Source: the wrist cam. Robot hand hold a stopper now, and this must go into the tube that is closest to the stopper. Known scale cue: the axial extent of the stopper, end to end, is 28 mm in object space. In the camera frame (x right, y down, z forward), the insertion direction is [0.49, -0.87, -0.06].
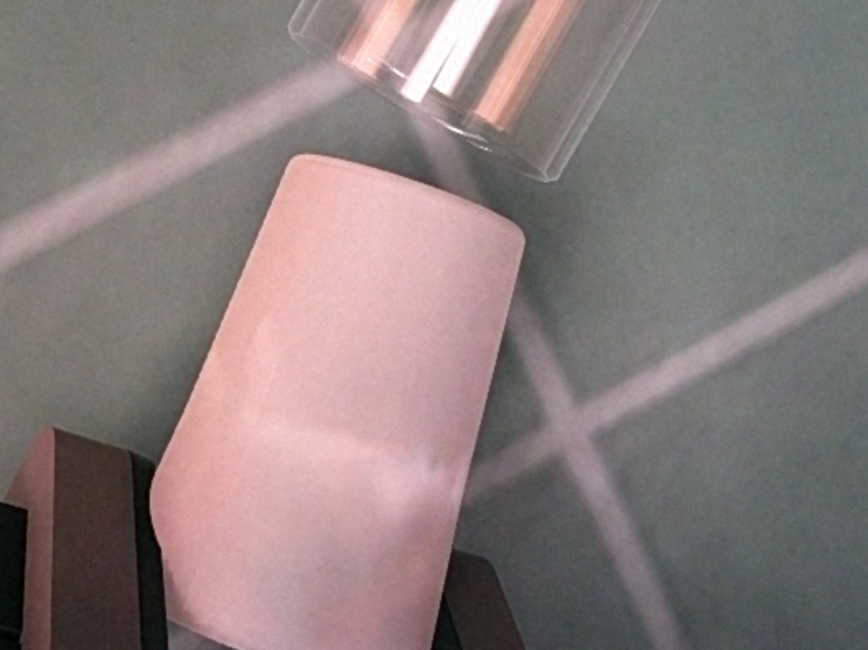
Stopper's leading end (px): [409, 192]
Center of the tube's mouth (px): [420, 104]
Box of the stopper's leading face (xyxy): [292, 149, 529, 233]
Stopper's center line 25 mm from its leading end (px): [280, 580]
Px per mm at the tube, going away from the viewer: 1.2
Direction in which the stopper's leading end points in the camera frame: [0.32, -0.93, 0.20]
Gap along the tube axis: 5.2 mm
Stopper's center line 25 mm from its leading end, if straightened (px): [219, 525]
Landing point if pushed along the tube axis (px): [450, 121]

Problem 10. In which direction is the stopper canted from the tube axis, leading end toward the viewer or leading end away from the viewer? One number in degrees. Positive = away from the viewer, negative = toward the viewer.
+14.1

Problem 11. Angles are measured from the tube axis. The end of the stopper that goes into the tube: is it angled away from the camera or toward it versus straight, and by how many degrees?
Away from the camera, 14.1°

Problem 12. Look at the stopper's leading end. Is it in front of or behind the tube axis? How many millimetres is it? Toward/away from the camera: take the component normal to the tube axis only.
In front, 0.2 mm

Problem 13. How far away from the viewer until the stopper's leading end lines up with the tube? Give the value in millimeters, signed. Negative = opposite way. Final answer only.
+0.2

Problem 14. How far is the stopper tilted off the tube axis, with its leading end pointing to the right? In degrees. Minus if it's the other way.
-11.1

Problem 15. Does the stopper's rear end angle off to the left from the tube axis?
No
